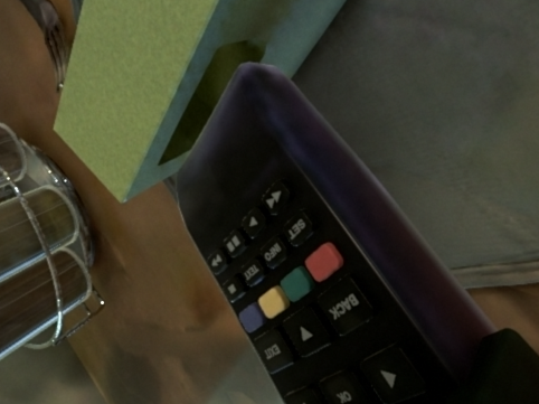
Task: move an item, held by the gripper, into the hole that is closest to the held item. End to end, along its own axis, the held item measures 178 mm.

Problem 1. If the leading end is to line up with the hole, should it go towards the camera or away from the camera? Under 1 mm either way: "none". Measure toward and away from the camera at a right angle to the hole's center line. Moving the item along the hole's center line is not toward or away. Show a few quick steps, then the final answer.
Leading end at (222, 119), hole at (215, 101)
Gap along the axis ≈ 6.4 mm
Pushed straight in, it lands at (205, 103)
Its miss has a component of 5.6 px towards the camera
Scale that way ≈ 1.21 px/mm
Offset = 5.6 / 1.21 = 4.6 mm
Answer: Away

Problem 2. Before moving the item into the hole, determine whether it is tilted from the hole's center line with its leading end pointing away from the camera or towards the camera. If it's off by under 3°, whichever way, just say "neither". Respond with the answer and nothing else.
Away

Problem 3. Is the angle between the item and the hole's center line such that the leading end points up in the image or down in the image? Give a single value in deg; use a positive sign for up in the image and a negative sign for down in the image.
+10

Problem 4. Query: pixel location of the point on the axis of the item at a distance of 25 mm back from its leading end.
(273, 194)

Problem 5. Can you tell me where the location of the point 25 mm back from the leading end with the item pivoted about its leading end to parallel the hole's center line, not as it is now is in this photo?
(289, 185)
